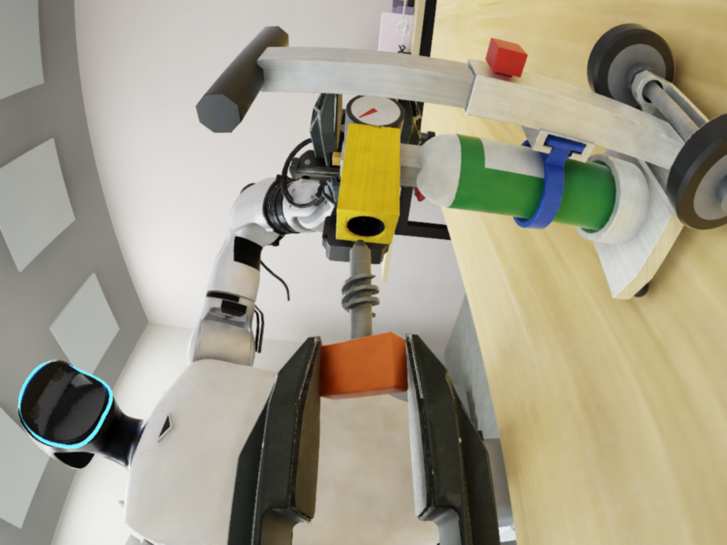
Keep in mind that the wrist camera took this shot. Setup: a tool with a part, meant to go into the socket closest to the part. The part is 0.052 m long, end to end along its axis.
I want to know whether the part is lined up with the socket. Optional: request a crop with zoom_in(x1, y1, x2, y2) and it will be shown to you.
zoom_in(310, 160, 460, 310)
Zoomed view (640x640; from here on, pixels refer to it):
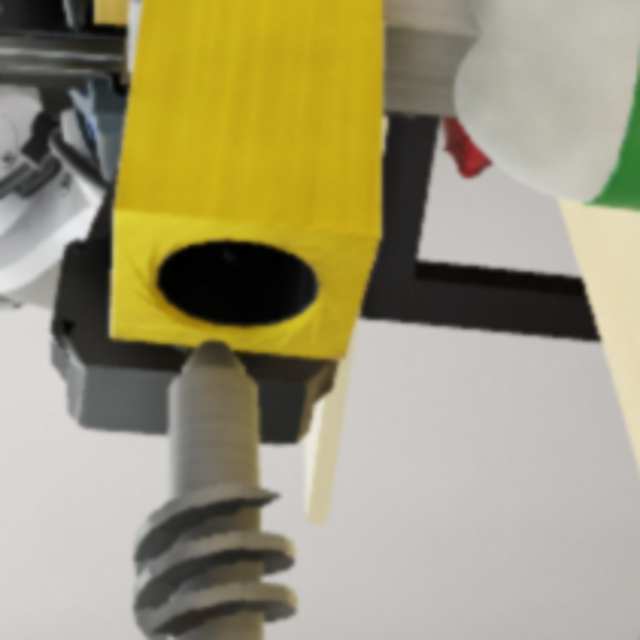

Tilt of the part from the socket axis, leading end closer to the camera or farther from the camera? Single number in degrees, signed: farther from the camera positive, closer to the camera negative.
4

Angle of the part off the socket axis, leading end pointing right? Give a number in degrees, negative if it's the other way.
-4

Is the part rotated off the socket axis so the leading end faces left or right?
left

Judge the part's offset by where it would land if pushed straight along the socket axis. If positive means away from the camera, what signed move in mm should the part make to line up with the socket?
-3.8 mm

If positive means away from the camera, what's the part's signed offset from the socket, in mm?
+3.8 mm
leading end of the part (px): (213, 346)
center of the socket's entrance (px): (235, 289)
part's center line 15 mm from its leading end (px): (214, 510)
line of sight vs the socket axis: 58 degrees
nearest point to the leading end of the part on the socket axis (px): (233, 322)
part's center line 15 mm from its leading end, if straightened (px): (201, 515)
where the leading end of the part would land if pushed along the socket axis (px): (215, 313)
